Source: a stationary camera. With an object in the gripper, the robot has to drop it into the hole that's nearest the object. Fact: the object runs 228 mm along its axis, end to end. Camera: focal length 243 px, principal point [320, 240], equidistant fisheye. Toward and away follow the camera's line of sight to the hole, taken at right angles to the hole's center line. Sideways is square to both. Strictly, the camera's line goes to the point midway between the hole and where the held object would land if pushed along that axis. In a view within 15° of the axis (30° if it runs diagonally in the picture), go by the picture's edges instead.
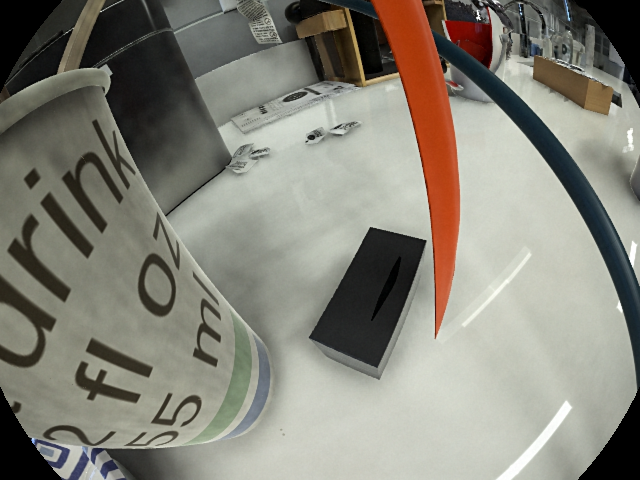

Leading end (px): [446, 302]
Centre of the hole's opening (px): [388, 286]
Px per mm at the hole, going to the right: 2.9
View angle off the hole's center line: 29°
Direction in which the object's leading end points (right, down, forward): [0.38, 0.67, 0.64]
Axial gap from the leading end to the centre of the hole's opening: 2.8 mm
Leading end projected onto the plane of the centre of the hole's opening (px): [444, 306]
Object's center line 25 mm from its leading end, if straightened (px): [465, 255]
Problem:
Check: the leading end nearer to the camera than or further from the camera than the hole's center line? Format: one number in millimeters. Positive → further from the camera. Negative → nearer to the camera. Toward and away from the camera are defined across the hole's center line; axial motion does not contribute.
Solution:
-3.4
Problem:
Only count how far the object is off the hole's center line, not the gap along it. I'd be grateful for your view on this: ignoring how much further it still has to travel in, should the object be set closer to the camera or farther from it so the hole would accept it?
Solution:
farther
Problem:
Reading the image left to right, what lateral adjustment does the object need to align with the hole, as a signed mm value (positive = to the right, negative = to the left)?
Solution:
-20.3 mm
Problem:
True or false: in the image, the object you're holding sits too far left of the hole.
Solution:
False
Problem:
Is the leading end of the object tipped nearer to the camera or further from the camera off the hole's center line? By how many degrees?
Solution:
1° nearer
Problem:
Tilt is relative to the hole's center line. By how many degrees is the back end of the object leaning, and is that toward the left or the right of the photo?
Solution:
10°, toward the left.
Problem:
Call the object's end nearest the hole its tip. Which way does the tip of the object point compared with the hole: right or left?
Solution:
Right
